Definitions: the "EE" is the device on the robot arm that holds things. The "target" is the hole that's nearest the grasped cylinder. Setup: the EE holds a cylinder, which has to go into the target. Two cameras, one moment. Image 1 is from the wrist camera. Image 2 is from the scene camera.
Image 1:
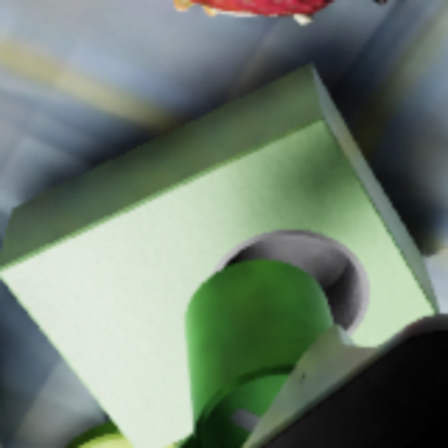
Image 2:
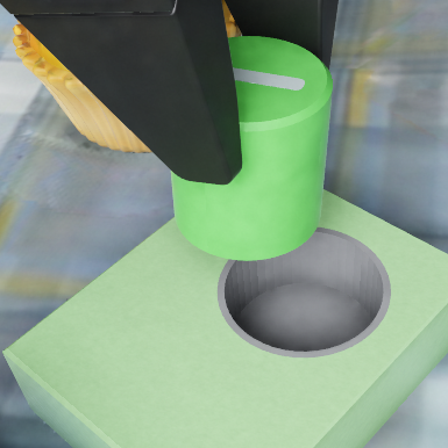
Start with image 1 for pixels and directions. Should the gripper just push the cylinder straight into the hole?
Not yet. Swing the cylinder's back end 4 degrees left, pivoting on its leading end. Move the cylinder 7 mm right and 10 mm to the far side. Then push it straight in.

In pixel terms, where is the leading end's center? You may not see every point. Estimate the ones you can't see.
(255, 316)

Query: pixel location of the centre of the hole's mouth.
(287, 297)

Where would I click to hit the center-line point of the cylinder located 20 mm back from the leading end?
(270, 392)

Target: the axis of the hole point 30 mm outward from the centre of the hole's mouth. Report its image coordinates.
(300, 406)

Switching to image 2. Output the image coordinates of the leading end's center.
(247, 213)

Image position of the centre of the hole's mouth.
(302, 287)

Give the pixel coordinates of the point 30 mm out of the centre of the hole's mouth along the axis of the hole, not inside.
(301, 175)

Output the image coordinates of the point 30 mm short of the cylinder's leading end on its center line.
(247, 76)

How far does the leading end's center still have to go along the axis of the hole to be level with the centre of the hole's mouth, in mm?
16 mm

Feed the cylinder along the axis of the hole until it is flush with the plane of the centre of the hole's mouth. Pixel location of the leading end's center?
(252, 268)

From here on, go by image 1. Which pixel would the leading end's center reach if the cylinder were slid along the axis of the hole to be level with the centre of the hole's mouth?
(251, 263)

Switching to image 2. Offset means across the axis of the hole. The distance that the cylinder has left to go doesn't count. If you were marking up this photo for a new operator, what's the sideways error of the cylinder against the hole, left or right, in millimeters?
Left, 10 mm

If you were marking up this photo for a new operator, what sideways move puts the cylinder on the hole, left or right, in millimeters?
Right, 10 mm
